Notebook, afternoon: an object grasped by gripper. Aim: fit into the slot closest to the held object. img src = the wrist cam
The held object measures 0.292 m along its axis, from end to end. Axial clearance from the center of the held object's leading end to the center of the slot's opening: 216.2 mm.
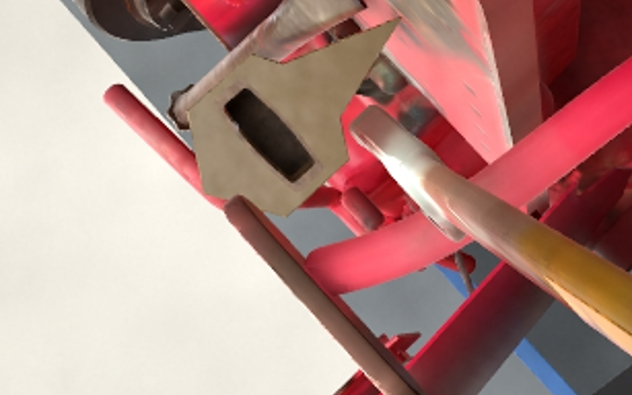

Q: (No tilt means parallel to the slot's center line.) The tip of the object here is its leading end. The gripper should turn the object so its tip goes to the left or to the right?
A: So the tip goes to the right.

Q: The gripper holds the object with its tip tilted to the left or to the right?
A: The tip is tilted to the left.

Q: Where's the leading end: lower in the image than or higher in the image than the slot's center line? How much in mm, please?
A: higher, 4.5 mm

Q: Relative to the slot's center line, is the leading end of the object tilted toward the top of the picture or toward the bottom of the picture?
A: up

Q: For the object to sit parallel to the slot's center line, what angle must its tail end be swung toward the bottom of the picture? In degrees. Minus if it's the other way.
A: -3
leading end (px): (401, 164)
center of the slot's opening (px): (269, 135)
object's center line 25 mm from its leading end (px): (426, 180)
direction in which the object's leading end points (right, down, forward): [-0.32, 0.00, 0.95]
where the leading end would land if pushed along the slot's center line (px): (337, 123)
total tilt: 6 deg
